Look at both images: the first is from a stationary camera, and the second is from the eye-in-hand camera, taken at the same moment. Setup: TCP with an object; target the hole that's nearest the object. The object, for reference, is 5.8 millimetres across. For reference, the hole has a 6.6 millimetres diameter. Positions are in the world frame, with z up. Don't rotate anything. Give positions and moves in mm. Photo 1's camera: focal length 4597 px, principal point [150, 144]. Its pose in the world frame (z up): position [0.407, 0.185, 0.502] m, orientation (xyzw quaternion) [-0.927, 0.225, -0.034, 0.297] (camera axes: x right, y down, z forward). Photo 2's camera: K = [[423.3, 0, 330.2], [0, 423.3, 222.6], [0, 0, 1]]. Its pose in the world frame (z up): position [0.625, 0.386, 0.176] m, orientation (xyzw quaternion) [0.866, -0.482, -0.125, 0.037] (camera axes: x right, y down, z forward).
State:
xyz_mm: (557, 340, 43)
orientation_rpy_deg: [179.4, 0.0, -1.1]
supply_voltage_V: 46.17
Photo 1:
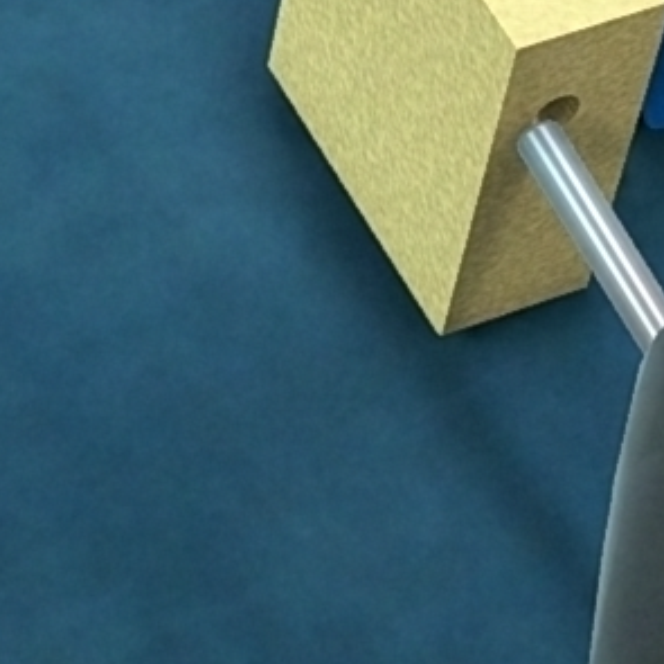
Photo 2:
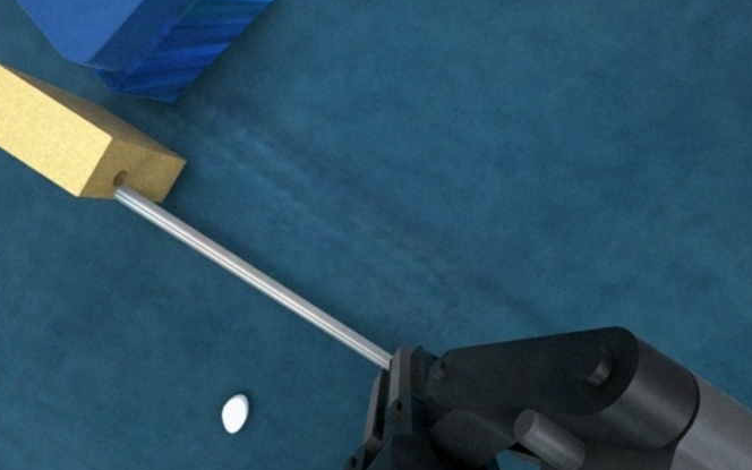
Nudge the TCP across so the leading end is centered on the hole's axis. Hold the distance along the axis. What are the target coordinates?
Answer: (561, 340, 42)
